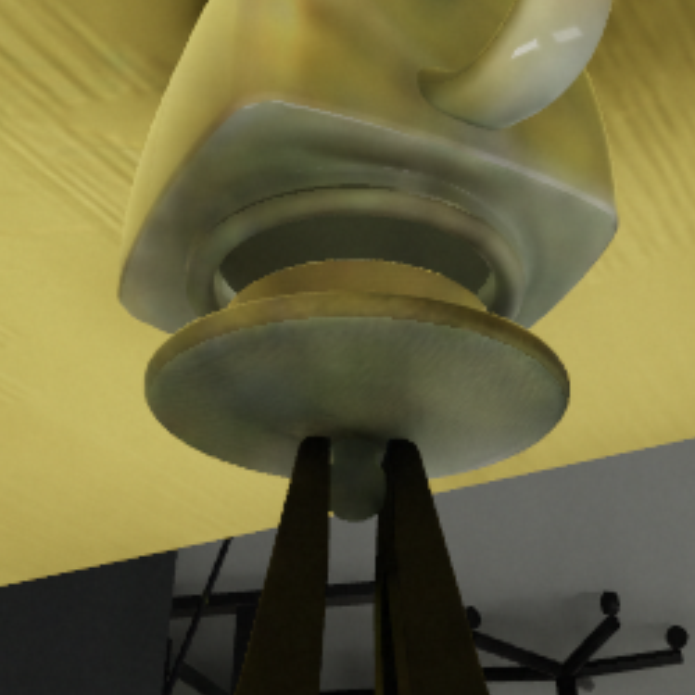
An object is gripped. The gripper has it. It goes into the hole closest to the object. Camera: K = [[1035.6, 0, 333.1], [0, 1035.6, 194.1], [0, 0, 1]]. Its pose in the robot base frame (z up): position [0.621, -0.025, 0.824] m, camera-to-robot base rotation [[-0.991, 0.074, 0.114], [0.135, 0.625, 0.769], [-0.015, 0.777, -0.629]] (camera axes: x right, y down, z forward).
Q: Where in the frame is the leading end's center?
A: [356, 325]

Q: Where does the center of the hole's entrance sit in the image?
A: [353, 304]

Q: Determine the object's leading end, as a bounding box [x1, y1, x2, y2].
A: [223, 257, 490, 381]

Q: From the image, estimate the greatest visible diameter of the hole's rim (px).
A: 289 px

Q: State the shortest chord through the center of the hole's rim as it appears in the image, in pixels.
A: 158 px

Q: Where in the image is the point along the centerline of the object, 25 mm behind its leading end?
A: [354, 505]

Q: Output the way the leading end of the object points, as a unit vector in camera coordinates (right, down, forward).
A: [0.02, -0.82, 0.57]

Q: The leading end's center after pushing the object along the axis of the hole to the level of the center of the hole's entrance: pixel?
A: [356, 298]

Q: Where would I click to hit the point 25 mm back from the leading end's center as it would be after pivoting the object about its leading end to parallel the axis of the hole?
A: [356, 500]

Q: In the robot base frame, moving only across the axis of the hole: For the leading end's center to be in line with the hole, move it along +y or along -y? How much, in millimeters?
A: +y, 1.7 mm

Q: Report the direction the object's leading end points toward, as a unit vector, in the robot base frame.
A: [-0.02, -0.07, -1.00]

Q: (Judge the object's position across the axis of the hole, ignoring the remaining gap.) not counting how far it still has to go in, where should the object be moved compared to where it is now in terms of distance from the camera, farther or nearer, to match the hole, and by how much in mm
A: farther, 1.7 mm

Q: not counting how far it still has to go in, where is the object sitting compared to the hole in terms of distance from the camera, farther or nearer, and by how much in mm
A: nearer, 1.7 mm

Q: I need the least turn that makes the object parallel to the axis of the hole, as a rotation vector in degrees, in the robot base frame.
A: [4, -1, 0]

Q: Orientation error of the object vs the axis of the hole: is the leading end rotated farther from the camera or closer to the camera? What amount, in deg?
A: closer, 4°

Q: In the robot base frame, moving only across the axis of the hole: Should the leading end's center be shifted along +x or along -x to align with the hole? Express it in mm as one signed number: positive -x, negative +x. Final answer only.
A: -0.6
